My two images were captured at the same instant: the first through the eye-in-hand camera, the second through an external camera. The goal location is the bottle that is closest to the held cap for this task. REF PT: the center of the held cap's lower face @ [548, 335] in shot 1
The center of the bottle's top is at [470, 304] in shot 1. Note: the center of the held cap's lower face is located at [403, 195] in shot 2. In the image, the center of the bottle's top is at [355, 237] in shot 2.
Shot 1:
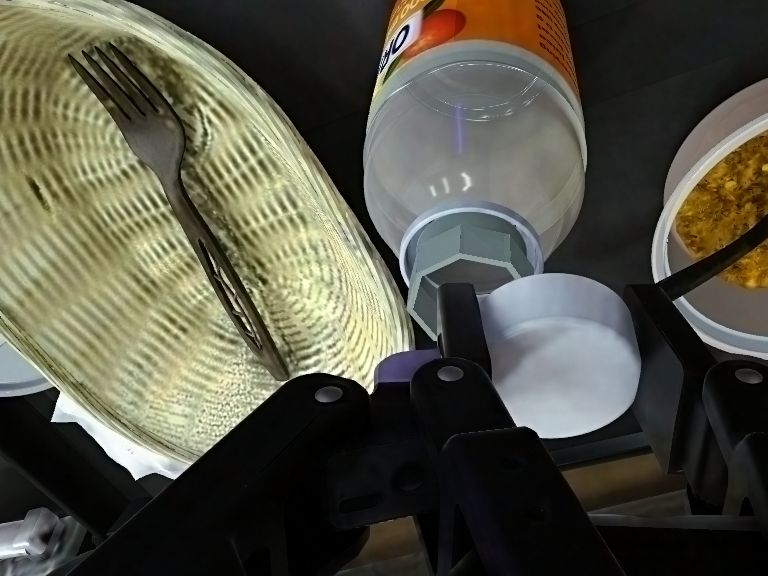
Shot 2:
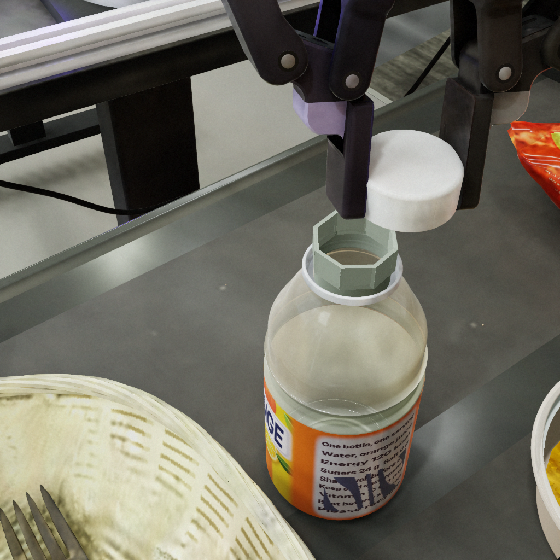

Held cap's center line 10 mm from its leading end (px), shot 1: [552, 371]
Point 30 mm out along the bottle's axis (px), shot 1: [470, 407]
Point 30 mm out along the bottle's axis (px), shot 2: [363, 165]
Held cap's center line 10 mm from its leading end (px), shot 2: [407, 171]
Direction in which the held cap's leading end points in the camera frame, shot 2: [-0.02, 0.68, 0.74]
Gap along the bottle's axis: 12.4 mm
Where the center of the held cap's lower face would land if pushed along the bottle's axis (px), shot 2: [399, 224]
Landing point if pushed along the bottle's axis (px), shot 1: [544, 296]

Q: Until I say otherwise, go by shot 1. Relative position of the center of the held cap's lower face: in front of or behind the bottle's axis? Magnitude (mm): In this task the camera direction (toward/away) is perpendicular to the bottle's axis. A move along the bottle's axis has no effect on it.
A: 1.3 mm in front

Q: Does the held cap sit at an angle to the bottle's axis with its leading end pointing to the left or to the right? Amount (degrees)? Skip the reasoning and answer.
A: 1 degree left

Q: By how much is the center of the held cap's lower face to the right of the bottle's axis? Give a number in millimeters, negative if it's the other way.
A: +16.0
